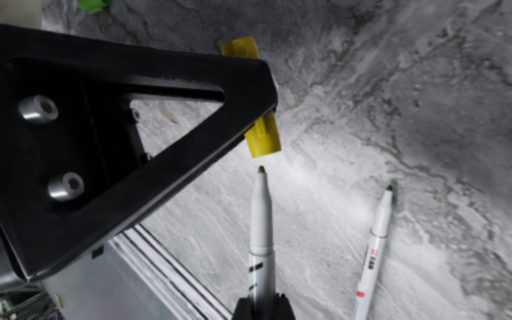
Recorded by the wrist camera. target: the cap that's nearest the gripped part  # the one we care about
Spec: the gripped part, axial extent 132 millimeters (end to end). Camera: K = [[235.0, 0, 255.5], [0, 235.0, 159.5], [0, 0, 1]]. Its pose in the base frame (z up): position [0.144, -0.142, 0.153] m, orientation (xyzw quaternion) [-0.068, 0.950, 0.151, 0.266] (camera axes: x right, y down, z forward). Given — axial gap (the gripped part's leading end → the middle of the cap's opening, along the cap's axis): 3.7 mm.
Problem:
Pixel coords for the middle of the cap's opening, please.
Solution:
(267, 154)

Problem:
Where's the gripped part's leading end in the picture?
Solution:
(261, 165)

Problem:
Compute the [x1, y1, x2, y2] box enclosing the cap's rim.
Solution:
[254, 150, 280, 157]

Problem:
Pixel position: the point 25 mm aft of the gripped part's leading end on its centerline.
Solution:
(261, 231)

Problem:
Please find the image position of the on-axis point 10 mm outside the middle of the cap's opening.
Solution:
(274, 181)

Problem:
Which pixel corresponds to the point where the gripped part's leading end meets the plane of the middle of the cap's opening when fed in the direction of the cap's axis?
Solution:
(259, 156)

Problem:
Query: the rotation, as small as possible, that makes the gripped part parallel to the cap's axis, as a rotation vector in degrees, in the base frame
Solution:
[-11, -5, 10]

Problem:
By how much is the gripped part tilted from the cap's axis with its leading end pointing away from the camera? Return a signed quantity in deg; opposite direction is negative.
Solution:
5

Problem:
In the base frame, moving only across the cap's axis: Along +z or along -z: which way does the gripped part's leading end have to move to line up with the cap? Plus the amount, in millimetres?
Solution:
3.4 mm +z

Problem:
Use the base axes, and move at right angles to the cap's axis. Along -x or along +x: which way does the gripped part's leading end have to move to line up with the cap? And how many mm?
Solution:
5.2 mm -x

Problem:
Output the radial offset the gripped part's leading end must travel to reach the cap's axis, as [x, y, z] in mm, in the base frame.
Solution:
[-5.2, -2.6, 3.4]

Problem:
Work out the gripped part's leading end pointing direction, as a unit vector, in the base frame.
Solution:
[0.23, -0.93, -0.27]

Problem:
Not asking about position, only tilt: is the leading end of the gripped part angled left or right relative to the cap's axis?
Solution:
Right

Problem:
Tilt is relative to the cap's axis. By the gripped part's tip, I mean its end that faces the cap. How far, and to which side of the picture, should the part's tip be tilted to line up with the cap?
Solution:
15° to the left

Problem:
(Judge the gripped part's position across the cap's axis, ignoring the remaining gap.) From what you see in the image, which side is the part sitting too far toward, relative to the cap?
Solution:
The left

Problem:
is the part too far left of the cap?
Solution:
yes
